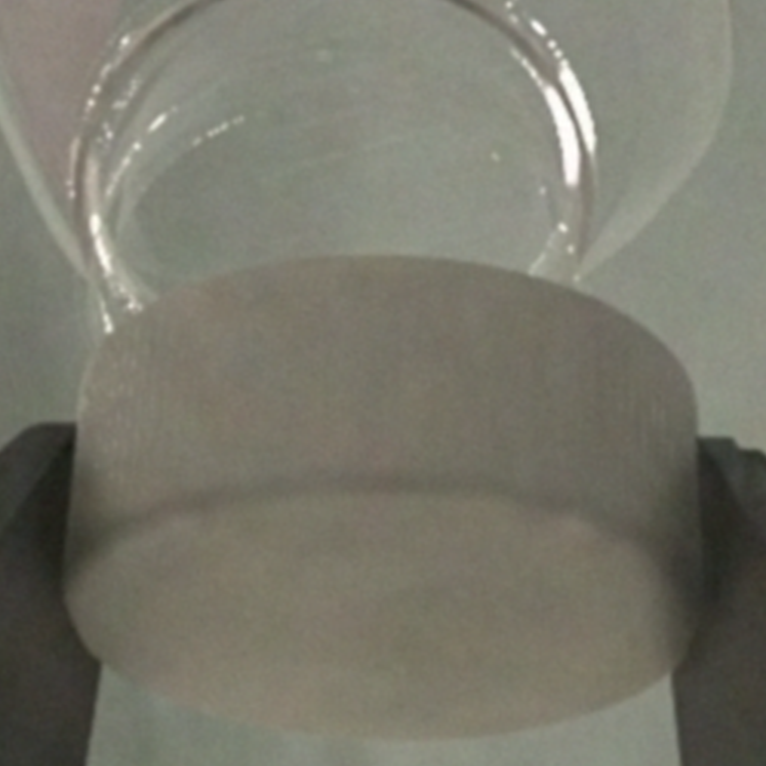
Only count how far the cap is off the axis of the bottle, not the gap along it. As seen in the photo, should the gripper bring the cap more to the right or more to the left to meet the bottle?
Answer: It should bring it more to the left.
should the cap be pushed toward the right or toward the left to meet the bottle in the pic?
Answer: toward the left
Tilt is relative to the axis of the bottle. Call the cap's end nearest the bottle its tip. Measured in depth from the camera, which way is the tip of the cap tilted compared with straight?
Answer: Toward the camera
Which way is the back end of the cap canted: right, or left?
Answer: It's canted left.
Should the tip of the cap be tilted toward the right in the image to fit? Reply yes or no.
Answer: no
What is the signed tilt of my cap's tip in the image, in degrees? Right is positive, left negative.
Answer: 4°
